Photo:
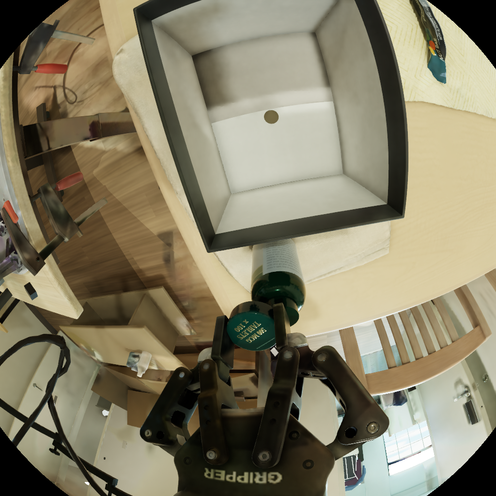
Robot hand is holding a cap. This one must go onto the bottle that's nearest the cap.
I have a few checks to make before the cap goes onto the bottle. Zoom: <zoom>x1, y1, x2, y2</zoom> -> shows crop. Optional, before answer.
<zoom>180, 250, 340, 410</zoom>
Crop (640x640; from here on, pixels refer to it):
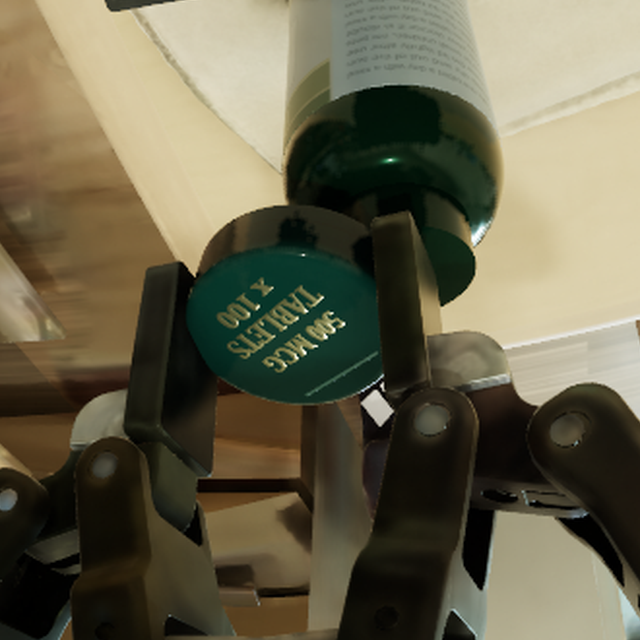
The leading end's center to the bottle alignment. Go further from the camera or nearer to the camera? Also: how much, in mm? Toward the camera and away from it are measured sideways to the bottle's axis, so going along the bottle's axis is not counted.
6 mm further
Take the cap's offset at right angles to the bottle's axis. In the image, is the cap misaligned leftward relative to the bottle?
Yes
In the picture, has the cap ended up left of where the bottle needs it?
Yes
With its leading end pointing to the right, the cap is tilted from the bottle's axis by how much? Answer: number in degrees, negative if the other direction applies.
5
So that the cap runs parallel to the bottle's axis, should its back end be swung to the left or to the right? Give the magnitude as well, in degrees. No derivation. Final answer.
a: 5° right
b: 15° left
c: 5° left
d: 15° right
a
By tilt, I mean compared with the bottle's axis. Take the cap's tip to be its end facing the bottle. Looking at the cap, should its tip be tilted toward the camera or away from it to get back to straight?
toward
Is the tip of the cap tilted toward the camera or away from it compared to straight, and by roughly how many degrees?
Away from the camera, 13°
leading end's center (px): x=300, y=287
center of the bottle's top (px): x=401, y=274
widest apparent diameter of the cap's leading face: 206 px
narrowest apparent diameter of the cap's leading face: 154 px
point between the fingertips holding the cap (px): x=290, y=266
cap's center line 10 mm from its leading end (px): x=294, y=321
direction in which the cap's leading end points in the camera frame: [0.14, -0.34, 0.93]
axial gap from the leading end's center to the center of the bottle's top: 7 mm
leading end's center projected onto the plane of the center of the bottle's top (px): x=301, y=260
